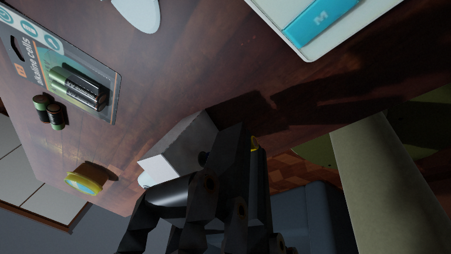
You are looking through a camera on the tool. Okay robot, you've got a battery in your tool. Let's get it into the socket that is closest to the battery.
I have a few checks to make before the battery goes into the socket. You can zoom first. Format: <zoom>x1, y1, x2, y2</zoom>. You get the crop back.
<zoom>150, 110, 250, 210</zoom>
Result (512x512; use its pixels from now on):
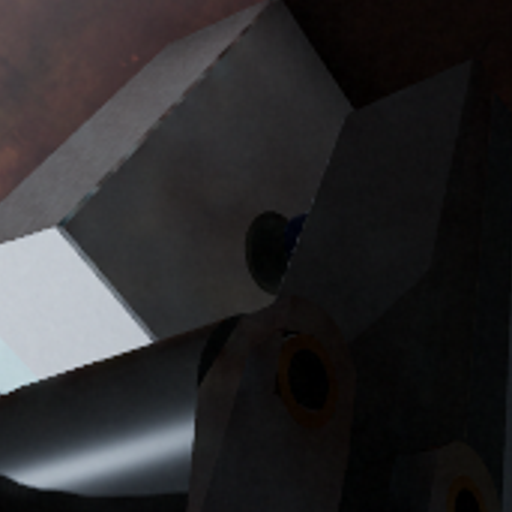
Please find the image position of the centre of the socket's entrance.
[275, 253]
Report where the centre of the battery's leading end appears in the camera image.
[296, 249]
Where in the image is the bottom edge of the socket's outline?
[282, 287]
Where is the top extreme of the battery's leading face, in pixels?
[289, 220]
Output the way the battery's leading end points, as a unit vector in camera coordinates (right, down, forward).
[-0.81, 0.35, 0.48]
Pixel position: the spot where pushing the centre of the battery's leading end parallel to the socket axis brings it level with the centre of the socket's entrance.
[266, 256]
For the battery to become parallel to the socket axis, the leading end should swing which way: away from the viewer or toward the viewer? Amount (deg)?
4° away
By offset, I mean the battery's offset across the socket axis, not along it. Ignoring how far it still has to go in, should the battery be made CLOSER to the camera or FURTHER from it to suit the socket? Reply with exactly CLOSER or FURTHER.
FURTHER
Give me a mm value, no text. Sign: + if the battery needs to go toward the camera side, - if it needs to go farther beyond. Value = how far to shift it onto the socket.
-2.3
